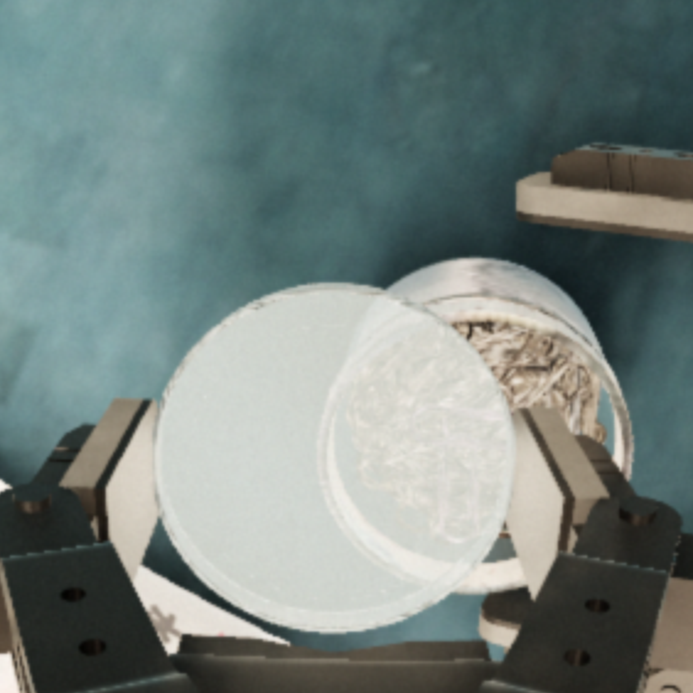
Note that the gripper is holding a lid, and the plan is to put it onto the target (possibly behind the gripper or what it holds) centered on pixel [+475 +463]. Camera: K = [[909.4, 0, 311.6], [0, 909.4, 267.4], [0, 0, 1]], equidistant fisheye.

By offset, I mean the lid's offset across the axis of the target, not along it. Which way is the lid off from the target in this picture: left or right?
left

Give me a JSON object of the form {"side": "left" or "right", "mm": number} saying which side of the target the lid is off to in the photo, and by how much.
{"side": "left", "mm": 24.9}

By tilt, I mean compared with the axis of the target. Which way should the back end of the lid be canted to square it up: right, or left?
It should be canted left.

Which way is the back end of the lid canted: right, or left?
It's canted right.

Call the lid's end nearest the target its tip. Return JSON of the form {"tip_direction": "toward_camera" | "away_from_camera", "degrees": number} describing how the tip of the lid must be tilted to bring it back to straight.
{"tip_direction": "toward_camera", "degrees": 8}

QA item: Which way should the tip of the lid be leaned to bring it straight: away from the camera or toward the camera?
The tip should be leaned 8° toward the camera.

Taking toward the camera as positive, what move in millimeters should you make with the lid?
-0.9 mm

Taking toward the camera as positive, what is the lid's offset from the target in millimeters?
0.9 mm

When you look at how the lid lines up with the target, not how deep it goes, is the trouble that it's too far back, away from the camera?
No
